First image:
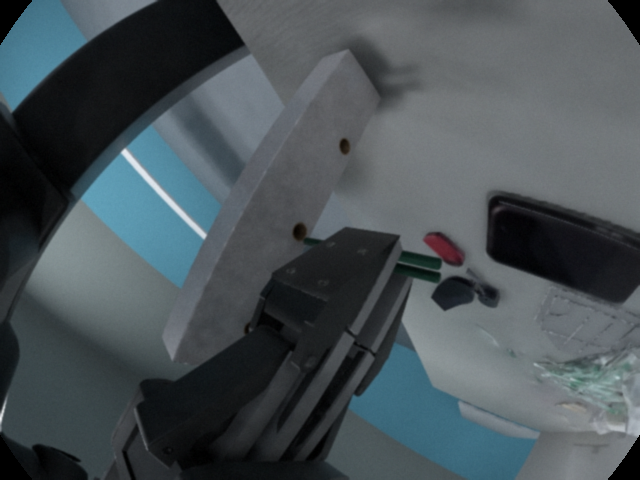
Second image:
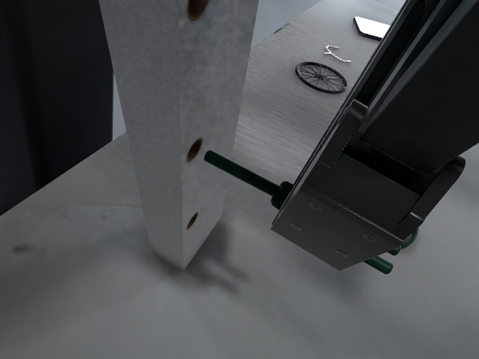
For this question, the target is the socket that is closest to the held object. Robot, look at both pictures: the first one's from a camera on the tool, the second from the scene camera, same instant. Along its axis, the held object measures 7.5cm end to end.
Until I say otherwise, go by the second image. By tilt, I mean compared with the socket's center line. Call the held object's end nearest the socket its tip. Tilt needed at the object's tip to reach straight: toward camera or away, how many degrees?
Away, 4°

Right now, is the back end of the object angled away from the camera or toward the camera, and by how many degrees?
Away from the camera, 4 degrees

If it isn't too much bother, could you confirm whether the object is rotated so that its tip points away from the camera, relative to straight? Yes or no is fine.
No

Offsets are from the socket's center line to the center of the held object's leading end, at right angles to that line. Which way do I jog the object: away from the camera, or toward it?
away

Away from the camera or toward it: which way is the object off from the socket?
toward

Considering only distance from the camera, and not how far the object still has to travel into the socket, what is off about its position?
It is too close to the camera
